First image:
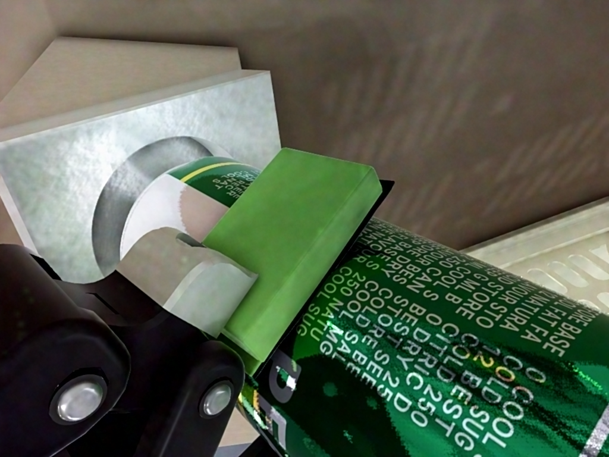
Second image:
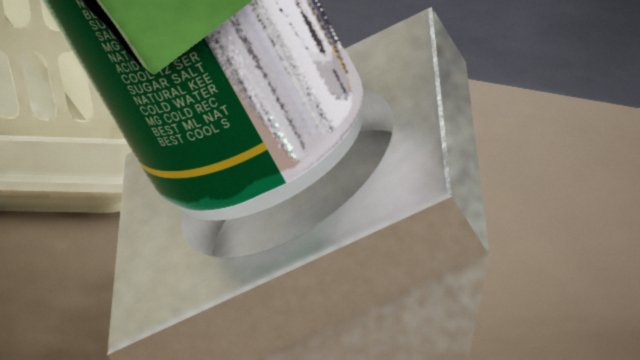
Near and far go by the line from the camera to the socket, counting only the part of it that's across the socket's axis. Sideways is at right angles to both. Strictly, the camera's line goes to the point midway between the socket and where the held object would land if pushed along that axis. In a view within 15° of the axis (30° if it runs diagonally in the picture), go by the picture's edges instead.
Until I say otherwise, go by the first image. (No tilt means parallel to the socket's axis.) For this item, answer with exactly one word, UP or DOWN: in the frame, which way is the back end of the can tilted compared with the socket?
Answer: DOWN
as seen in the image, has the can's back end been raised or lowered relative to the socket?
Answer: it's been lowered.
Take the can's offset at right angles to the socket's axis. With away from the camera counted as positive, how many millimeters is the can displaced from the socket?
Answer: 3.7 mm
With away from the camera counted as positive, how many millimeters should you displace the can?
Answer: -3.7 mm
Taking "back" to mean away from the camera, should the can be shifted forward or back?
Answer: forward
